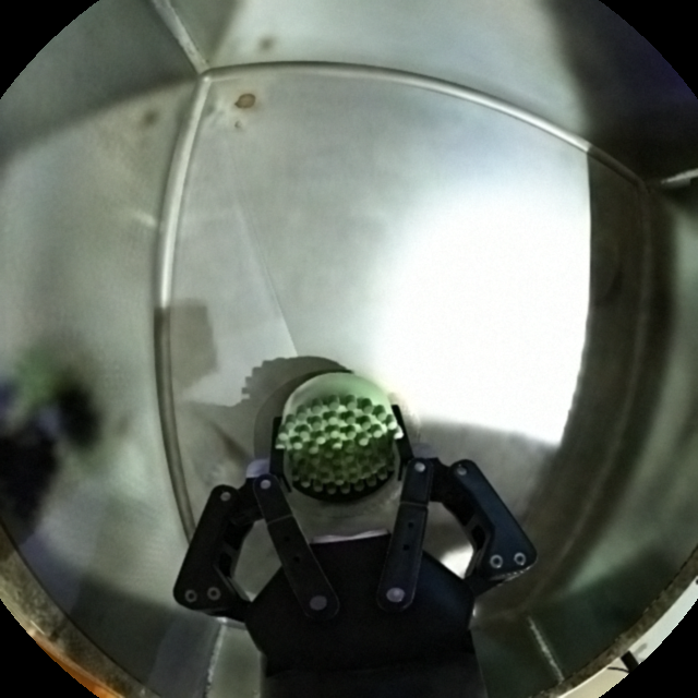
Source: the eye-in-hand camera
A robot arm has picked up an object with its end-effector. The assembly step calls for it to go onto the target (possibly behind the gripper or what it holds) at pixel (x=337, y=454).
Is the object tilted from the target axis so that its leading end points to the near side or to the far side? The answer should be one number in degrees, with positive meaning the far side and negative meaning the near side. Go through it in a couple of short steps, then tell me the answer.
If it were straight, the object would be seen about 23° from end-on
It's seen about 37° from end-on
Its tail end leans 37 - 23 = 14° to the far side, so its leading end points to the near side
Final answer: -14
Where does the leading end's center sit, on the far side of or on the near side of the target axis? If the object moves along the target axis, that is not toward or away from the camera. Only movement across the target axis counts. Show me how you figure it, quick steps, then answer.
Leading end at (337, 416), target at (337, 454)
Gap along the axis ≈ 11.3 mm
Pushed straight on, it lands at (337, 409)
Its miss has a component of 45.5 px to the near side
Scale that way ≈ 1.4 px/mm
Offset = 45.5 / 1.4 = 32.5 mm
Final answer: Near side
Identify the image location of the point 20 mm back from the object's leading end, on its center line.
(339, 438)
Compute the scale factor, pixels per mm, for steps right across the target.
1.5
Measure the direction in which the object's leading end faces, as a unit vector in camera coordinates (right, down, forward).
[-0.07, -0.41, 0.91]
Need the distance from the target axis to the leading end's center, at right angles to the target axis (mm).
32.6
